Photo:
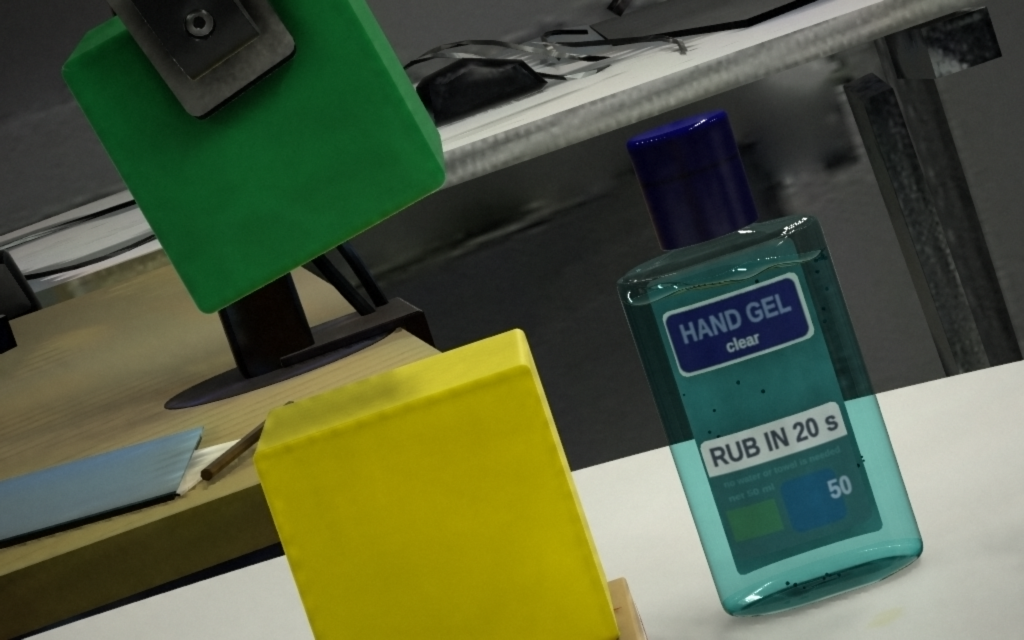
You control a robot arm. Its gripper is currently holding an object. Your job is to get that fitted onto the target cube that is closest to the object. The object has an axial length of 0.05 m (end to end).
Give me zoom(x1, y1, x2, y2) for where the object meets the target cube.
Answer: zoom(0, 30, 510, 540)
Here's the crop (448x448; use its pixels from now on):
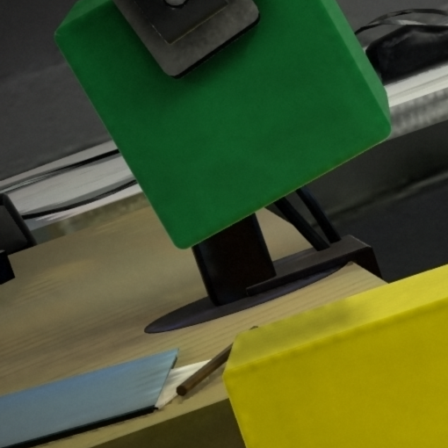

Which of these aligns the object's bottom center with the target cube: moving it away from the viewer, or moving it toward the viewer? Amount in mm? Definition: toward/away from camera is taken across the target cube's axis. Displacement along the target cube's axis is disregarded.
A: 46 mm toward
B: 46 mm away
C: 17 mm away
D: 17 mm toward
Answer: D

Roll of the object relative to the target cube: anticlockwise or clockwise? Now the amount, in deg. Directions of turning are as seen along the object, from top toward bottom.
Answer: 1° clockwise

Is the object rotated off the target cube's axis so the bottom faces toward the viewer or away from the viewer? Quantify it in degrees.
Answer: 4° away

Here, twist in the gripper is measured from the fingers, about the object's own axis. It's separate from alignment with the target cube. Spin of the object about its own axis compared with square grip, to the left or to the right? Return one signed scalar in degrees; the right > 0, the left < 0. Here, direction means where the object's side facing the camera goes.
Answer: 1

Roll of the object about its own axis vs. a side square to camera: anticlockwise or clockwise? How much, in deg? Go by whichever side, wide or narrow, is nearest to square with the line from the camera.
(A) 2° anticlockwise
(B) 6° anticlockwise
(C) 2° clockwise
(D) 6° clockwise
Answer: D

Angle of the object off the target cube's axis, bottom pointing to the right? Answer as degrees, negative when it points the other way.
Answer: 11
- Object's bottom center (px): (288, 174)
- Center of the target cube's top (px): (343, 314)
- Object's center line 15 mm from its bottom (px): (252, 111)
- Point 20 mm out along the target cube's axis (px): (311, 220)
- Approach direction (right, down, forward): [0.32, 0.94, 0.13]
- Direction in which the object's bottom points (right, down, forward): [0.48, 0.85, 0.19]
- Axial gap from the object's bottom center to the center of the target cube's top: 29 mm
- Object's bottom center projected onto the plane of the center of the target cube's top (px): (333, 306)
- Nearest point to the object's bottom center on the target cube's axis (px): (297, 179)
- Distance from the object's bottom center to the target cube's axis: 17 mm
